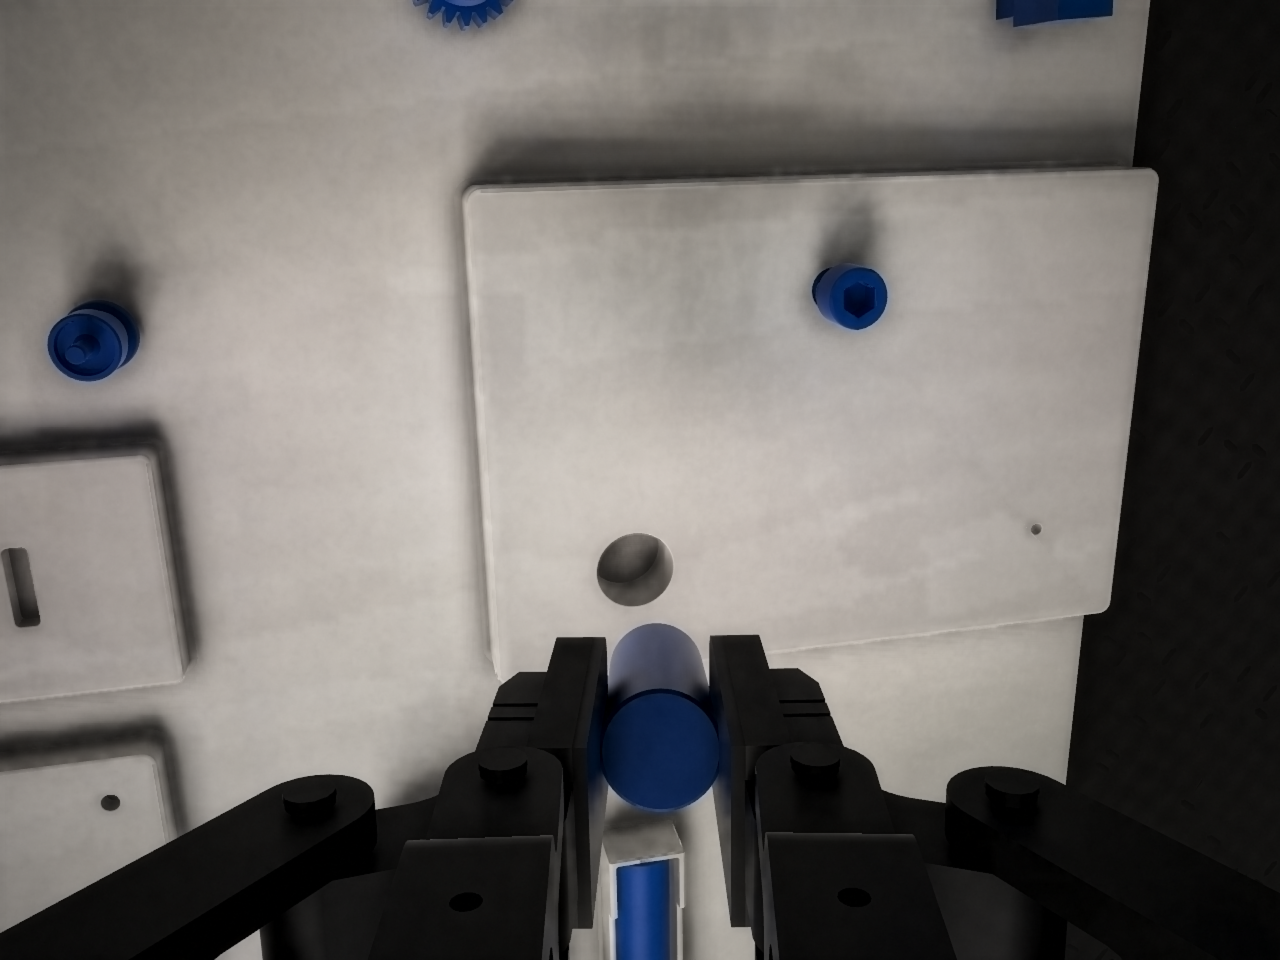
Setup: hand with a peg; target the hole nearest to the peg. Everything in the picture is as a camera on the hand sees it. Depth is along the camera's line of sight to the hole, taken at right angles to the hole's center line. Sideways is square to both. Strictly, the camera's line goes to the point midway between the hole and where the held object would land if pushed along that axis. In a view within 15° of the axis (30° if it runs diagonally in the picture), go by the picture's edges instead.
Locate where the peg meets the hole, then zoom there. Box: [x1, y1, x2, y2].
[420, 340, 1040, 960]
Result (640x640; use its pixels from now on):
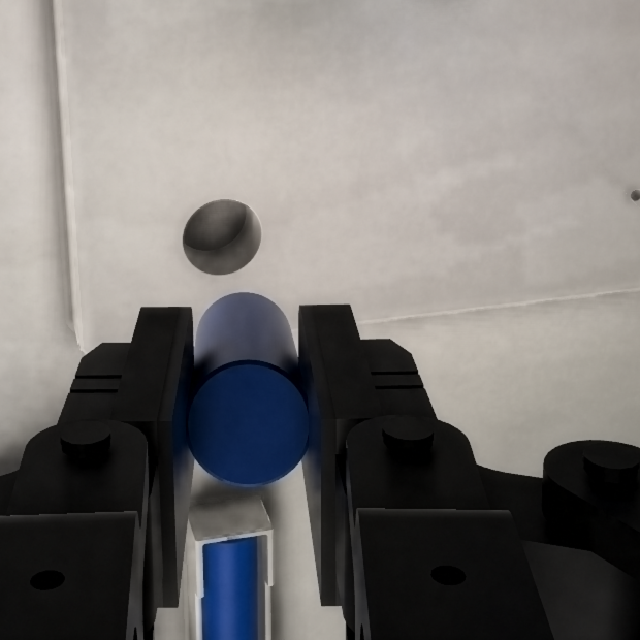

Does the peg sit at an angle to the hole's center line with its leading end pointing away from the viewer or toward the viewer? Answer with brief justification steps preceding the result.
Leading end at (243, 339)
30 mm back along its center line: (246, 385)
If it were straight, that would be at (294, 434)
The difference has a component of 59.6 px toward the viewer
At about 6.16 px/mm, that's 59.6 / 6.16 = 9.7 mm
Its rear end leans asin(9.7 / 30) = 19° that way, so its leading end points away from the viewer
So: away

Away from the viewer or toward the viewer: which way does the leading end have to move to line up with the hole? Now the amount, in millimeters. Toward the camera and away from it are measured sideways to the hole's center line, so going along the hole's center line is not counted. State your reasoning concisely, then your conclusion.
Leading end at (243, 339), hole at (222, 237)
Gap along the axis ≈ 54.5 mm
Pushed straight in, it lands at (182, 222)
Its miss has a component of 32.4 px toward the viewer
Scale that way ≈ 4.38 px/mm
Offset = 32.4 / 4.38 = 7.4 mm
So: away, 7.4 mm
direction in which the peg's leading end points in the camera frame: [0.00, -0.04, 1.00]
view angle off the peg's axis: 12°
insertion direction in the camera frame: [-0.22, -0.29, 0.93]
